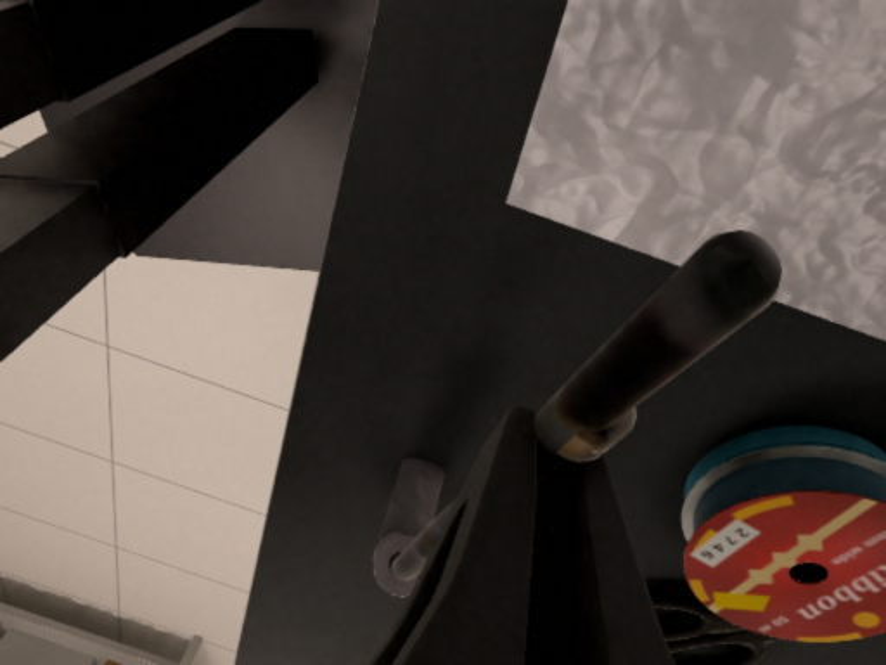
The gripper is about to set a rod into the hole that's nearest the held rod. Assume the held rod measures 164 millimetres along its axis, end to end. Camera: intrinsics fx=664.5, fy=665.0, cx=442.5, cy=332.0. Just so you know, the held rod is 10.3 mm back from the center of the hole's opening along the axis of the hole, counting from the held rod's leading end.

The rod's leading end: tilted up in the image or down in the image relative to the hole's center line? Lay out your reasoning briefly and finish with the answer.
Leading end at x=403, y=569
50 mm back along its center line: x=442, y=533
If it were straight, that would be at x=413, y=586
The difference has a component of 52.3 px up in the image
At about 4.6 px/mm, that's 52.3 / 4.6 = 11.4 mm
Its tail end leans asin(11.4 / 50) = 13° that way, so its leading end points down in the image
=> down

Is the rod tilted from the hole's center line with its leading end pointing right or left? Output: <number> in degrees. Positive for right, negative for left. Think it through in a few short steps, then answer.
Leading end at x=403, y=569
50 mm back along its center line: x=442, y=533
If it were straight, that would be at x=413, y=586
The difference has a component of 29.7 px right
At about 4.35 px/mm, that's 29.7 / 4.35 = 6.8 mm
Its tail end leans asin(6.8 / 50) = 8° that way, so its leading end points left
=> -8

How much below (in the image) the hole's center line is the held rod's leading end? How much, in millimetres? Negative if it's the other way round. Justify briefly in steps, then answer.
Leading end at x=403, y=569, hole at x=403, y=565
Gap along the axis ≈ 10.3 mm
Pushed straight in, it lands at x=401, y=567
Its miss has a component of 1.7 px down in the image
Scale that way ≈ 3.39 px/mm
Offset = 1.7 / 3.39 = 0.5 mm
=> 0.5

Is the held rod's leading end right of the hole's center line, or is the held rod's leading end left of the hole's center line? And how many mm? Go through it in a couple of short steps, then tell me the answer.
Leading end at x=403, y=569, hole at x=403, y=565
Gap along the axis ≈ 10.3 mm
Pushed straight in, it lands at x=401, y=567
Its miss has a component of 1.4 px left
Scale that way ≈ 3.2 px/mm
Offset = 1.4 / 3.2 = 0.4 mm
=> 0.4 mm left

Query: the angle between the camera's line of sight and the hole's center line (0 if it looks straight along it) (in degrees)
5

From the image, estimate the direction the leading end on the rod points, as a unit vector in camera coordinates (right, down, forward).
[-0.23, 0.47, 0.85]
